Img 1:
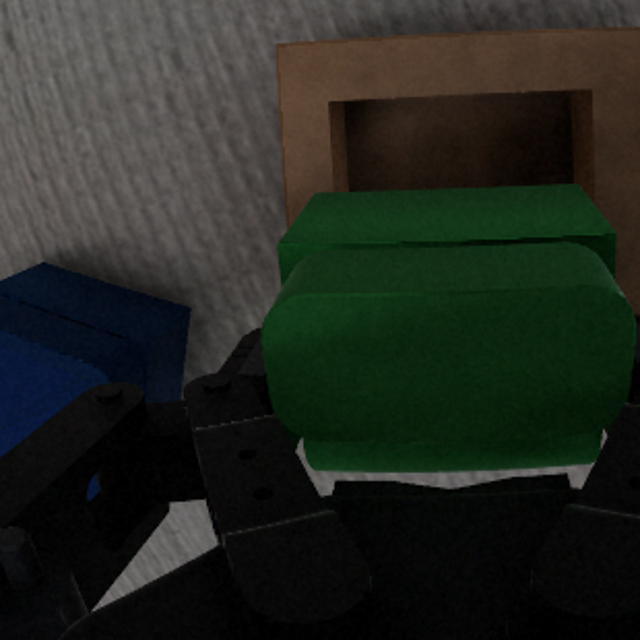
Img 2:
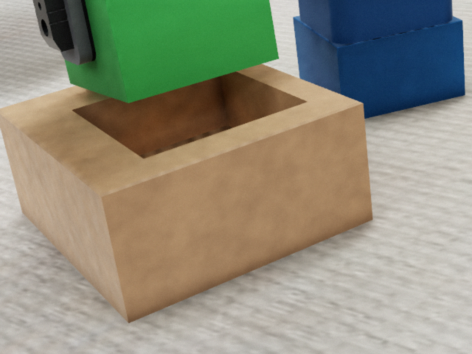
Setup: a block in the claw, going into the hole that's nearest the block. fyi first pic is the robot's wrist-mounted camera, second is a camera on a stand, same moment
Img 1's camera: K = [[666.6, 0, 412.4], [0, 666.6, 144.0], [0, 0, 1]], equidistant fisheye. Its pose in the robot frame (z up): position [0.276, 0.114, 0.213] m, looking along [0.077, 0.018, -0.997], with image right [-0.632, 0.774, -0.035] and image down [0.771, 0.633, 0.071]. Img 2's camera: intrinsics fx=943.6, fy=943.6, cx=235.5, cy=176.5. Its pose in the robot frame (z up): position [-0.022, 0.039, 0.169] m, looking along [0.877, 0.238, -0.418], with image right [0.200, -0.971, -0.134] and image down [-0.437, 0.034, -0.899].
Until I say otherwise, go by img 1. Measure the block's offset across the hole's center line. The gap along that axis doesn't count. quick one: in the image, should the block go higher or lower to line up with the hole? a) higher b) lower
a
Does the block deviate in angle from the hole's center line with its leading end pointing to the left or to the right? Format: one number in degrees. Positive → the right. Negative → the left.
1
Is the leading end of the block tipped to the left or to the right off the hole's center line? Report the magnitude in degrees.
1° right
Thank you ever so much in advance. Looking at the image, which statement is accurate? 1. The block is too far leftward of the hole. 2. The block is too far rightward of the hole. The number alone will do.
1
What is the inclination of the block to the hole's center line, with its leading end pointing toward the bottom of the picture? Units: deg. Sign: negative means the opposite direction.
-7
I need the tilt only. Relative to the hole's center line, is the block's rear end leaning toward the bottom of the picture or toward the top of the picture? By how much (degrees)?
7° down
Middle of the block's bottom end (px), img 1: (450, 310)
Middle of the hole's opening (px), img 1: (466, 226)
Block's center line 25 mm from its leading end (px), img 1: (450, 360)
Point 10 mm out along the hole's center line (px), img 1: (468, 234)
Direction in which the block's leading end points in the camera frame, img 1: [0.05, -0.19, 0.98]
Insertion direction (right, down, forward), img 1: [0.03, -0.07, 1.00]
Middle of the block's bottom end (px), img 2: (170, 71)
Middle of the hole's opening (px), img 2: (185, 106)
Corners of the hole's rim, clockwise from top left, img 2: (71, 110), (218, 64), (308, 101), (143, 158)
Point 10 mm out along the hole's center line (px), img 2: (181, 81)
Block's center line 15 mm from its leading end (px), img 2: (163, 33)
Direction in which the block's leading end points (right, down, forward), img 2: [0.18, 0.93, 0.31]
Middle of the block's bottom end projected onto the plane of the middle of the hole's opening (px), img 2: (173, 90)
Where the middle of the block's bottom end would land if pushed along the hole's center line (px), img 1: (449, 301)
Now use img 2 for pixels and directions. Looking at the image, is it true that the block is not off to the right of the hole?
Yes
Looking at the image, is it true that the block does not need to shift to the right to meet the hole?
No
